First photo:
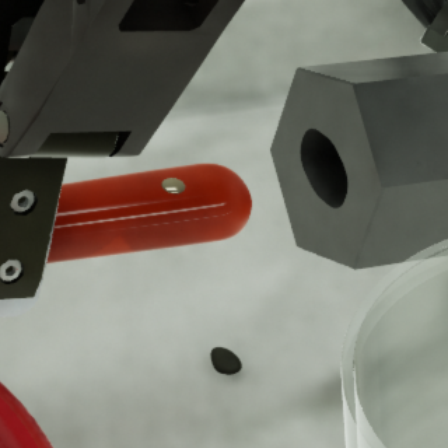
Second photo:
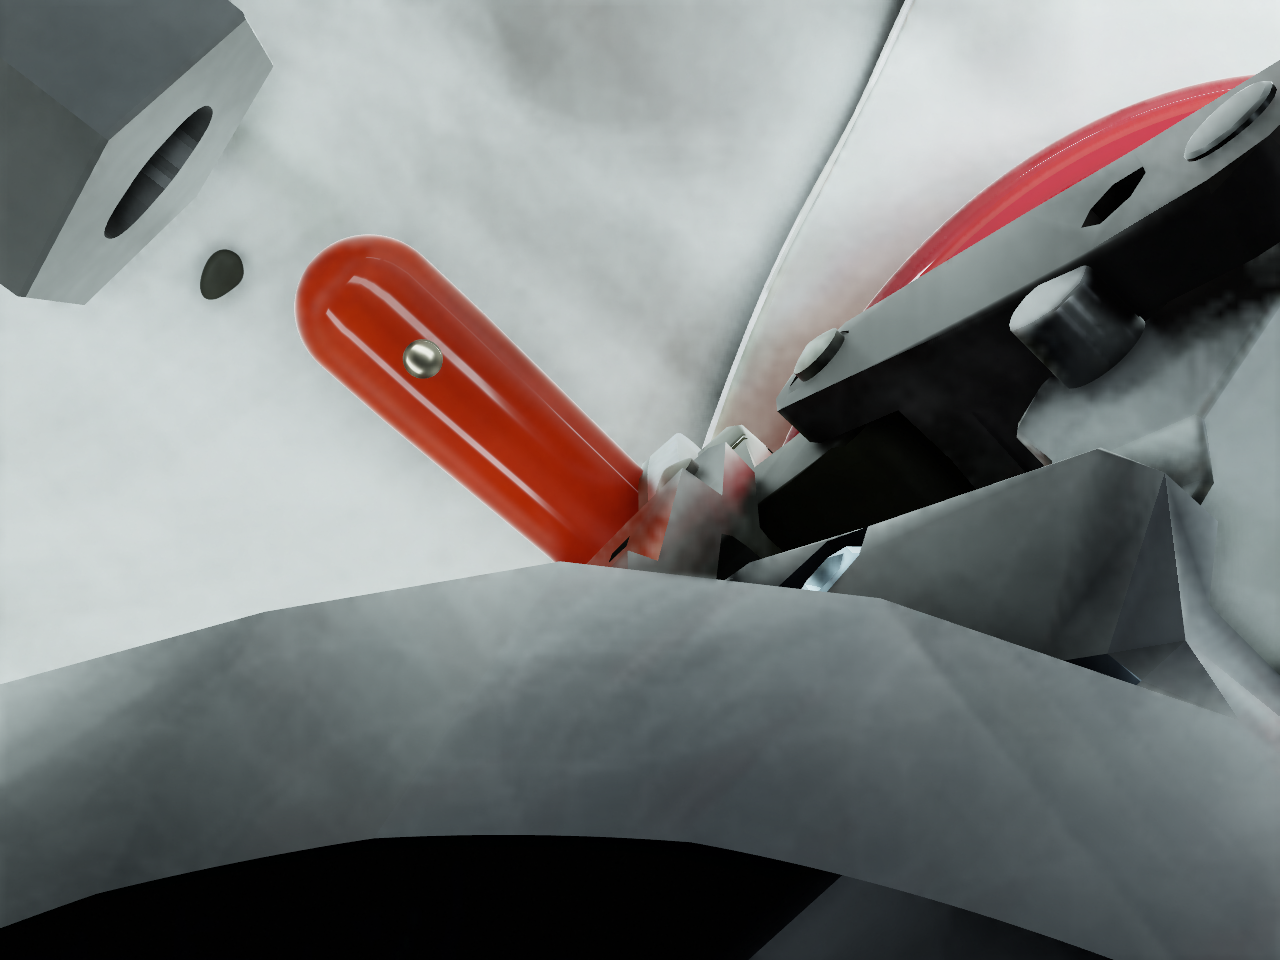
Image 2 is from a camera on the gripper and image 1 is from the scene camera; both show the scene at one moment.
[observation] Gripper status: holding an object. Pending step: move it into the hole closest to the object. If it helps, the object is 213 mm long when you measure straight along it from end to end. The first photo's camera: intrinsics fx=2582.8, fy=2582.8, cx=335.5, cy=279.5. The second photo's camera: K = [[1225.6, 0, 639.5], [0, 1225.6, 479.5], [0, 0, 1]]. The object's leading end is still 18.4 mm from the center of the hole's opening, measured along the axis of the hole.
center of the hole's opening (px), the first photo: [323, 168]
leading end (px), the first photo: [248, 196]
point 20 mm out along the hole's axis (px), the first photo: [236, 179]
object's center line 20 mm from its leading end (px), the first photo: [152, 210]
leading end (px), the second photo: [313, 258]
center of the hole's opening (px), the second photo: [159, 172]
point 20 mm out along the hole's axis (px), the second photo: [307, 286]
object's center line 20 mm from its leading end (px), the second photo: [443, 375]
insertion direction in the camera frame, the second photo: [-0.77, -0.61, -0.19]
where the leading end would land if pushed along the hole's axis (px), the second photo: [180, 154]
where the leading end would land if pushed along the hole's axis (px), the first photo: [328, 185]
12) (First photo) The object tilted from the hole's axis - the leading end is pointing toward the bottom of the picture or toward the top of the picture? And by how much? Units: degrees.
1 degree up
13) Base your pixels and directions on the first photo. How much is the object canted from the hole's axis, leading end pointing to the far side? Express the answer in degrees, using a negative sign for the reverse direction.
-7
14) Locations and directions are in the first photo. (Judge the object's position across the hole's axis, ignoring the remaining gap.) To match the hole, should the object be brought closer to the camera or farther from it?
Farther
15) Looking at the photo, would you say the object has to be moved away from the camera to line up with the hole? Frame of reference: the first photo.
Yes
